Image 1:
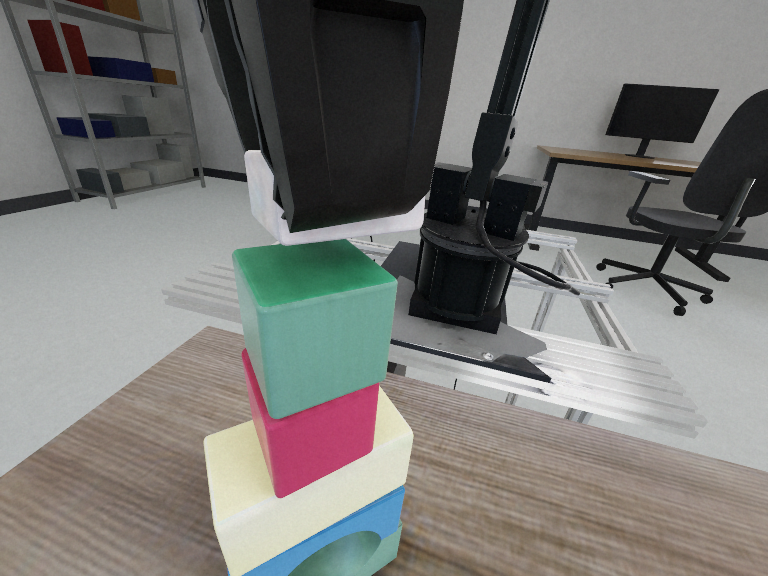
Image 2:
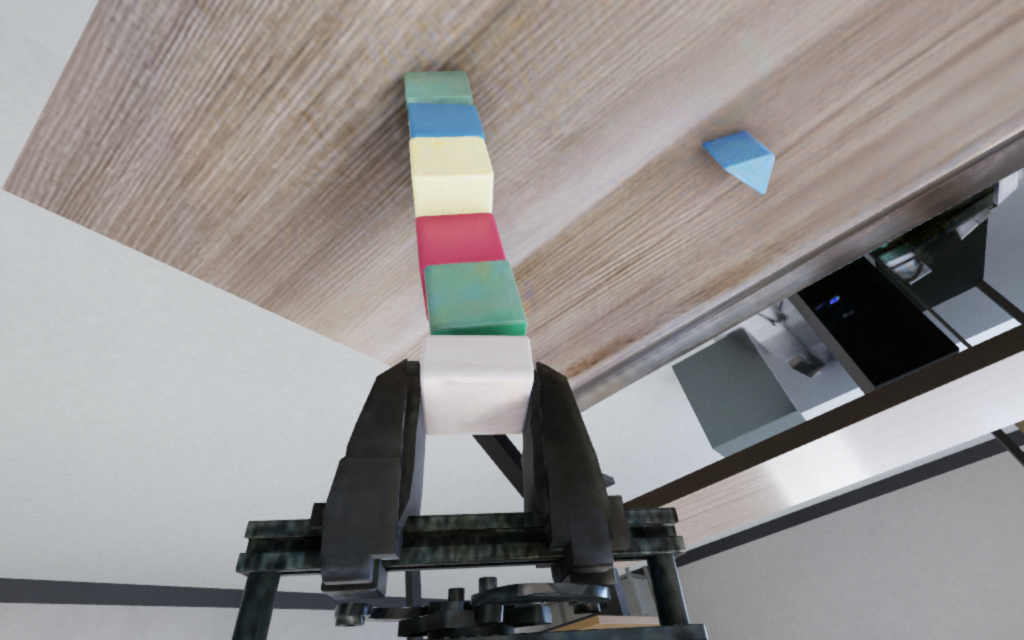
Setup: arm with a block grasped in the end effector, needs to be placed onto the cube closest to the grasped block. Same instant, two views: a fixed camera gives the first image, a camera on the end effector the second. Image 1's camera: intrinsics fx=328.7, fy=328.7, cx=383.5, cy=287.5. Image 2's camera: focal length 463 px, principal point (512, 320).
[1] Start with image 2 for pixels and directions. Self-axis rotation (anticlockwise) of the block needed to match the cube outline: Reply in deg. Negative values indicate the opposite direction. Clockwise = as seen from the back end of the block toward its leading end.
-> +1

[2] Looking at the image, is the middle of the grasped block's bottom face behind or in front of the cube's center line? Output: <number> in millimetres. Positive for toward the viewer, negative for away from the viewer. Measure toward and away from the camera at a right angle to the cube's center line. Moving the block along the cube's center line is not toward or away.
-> +6.4

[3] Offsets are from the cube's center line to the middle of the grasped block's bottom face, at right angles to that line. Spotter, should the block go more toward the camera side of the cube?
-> No

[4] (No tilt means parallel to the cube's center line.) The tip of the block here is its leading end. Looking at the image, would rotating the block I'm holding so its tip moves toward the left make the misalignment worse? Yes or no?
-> No

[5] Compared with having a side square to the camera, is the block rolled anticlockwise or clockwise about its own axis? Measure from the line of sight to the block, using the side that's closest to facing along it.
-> clockwise
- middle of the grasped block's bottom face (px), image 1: (332, 223)
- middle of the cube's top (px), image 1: (311, 263)
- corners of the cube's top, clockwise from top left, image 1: (229, 248), (344, 234), (402, 280), (256, 309)
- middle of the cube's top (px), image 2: (479, 356)
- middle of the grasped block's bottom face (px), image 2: (475, 365)
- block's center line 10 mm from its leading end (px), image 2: (475, 394)
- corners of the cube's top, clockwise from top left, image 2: (429, 330), (529, 321), (520, 378), (435, 388)
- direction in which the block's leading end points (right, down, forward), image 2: [-0.06, -0.74, 0.66]
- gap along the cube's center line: 7.8 mm
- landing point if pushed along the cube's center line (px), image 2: (471, 345)
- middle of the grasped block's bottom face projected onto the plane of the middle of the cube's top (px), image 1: (332, 255)
